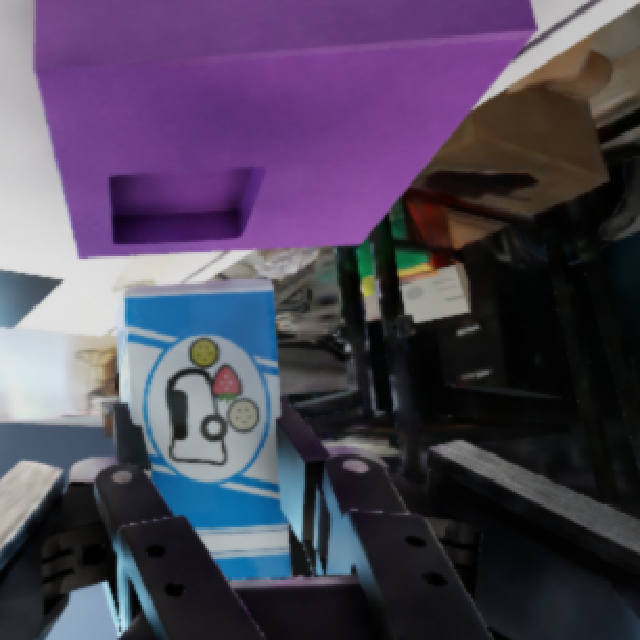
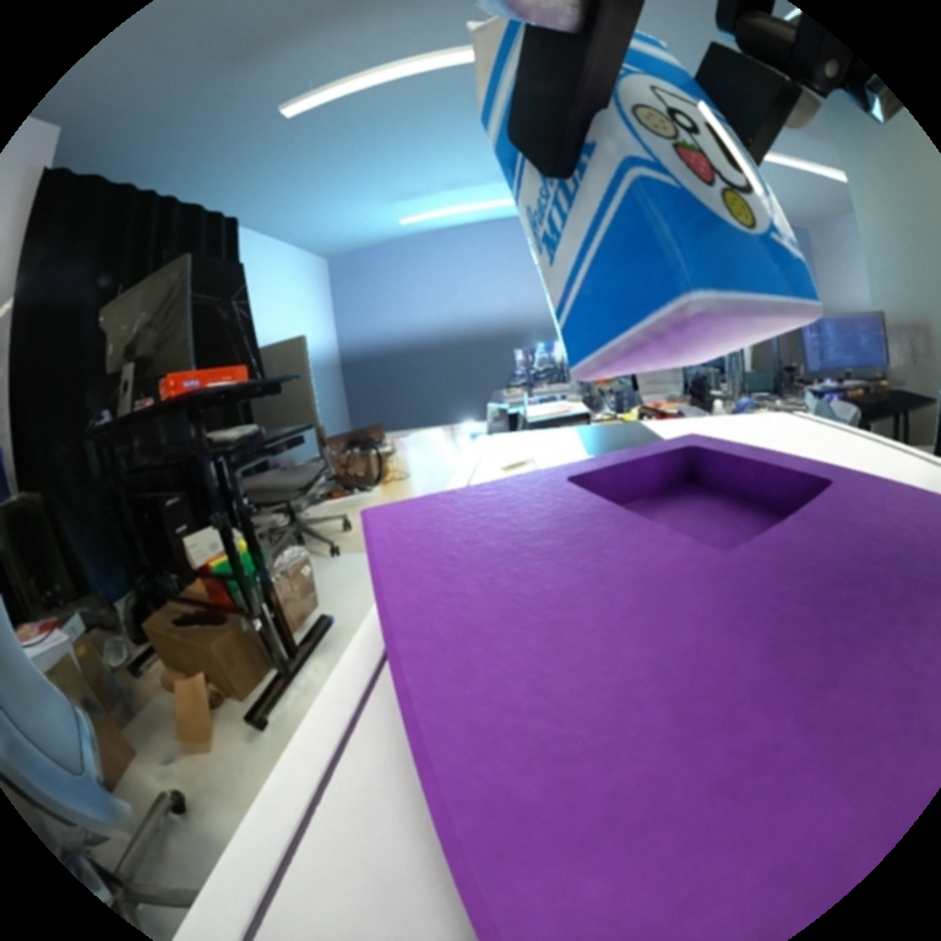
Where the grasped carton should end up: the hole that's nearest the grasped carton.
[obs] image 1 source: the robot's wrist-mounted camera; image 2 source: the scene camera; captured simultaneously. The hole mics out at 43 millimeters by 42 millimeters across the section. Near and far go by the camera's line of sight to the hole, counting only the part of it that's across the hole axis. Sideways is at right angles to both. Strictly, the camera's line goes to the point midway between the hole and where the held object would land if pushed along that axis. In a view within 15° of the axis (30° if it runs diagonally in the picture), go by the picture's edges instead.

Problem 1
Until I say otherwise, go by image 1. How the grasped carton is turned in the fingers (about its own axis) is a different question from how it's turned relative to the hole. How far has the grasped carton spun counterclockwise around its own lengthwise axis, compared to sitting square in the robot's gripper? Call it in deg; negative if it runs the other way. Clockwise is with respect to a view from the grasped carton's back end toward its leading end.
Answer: -1.4

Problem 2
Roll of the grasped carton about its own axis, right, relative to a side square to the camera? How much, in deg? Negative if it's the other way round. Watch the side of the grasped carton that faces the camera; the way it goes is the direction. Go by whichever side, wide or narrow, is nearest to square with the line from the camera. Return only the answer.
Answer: 10.9

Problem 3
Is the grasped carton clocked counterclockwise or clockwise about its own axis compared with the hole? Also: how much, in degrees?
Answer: 5.5° clockwise

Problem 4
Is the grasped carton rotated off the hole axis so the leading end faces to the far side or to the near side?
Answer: Near side

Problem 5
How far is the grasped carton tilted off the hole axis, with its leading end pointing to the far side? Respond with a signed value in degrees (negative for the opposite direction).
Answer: -15.2

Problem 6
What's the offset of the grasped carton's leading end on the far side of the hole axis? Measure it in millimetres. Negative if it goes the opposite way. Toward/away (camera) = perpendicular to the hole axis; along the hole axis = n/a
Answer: 0.3
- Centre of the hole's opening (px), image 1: (181, 210)
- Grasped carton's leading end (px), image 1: (185, 289)
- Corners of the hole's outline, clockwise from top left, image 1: (106, 175), (269, 165), (241, 238), (113, 245)
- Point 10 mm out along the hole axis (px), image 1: (183, 241)
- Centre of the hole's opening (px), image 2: (703, 480)
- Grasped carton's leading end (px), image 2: (700, 349)
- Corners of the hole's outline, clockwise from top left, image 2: (558, 478), (690, 444), (837, 481), (726, 556)
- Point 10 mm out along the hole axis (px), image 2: (704, 429)
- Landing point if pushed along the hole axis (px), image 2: (702, 479)
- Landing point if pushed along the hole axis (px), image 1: (180, 210)
